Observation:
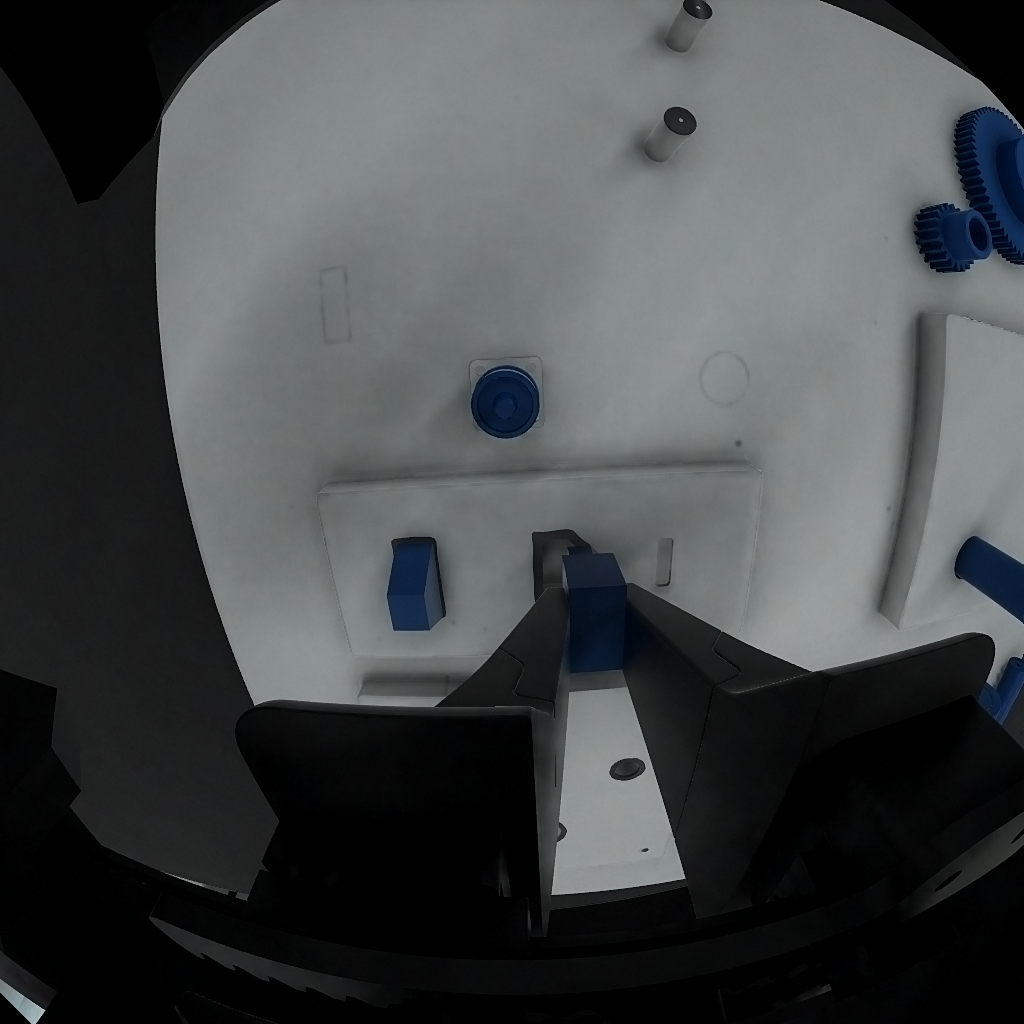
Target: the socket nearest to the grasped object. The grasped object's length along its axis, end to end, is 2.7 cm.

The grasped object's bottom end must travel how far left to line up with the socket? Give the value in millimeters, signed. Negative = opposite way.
5
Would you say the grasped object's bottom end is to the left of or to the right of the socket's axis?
right
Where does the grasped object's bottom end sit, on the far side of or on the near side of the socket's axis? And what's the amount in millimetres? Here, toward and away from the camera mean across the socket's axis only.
2 mm to the far side
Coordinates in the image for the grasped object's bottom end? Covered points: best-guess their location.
(582, 575)
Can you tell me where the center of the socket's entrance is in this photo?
(562, 572)
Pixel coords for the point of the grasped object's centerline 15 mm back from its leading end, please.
(590, 604)
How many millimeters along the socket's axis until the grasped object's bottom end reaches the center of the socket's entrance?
1 mm
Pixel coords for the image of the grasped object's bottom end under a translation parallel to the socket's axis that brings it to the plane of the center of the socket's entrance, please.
(582, 574)
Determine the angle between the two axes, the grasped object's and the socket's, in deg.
1
